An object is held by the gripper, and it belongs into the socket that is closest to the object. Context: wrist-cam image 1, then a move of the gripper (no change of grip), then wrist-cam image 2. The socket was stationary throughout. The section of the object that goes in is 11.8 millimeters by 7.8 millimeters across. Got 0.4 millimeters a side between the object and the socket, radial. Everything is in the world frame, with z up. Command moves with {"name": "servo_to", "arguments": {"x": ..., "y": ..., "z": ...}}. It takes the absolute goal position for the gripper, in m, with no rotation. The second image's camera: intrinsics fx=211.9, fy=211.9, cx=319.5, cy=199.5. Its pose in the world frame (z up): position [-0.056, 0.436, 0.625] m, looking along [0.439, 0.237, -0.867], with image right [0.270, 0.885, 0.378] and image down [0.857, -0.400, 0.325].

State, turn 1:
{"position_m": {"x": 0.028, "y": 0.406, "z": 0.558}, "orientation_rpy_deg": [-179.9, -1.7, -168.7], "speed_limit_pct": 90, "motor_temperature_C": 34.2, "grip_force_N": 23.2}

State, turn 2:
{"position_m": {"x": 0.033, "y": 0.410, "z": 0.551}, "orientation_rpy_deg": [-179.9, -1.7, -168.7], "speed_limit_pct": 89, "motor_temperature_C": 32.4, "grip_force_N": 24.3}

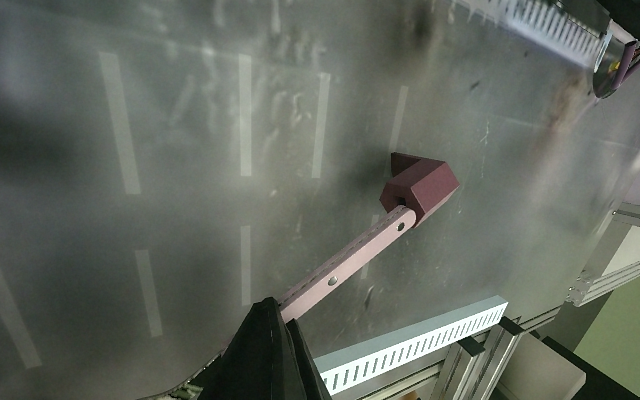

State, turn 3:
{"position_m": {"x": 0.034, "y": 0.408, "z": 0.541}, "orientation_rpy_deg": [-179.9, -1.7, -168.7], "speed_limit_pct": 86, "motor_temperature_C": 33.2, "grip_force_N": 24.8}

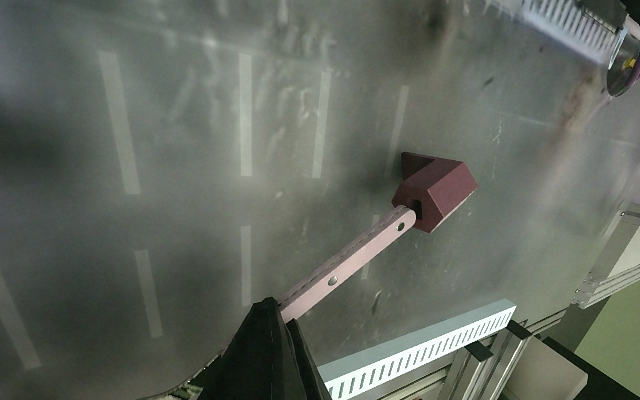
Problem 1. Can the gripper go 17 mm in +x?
{"name": "servo_to", "arguments": {"x": 0.051, "y": 0.408, "z": 0.541}}

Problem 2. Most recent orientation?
[-179.9, -1.7, -168.7]
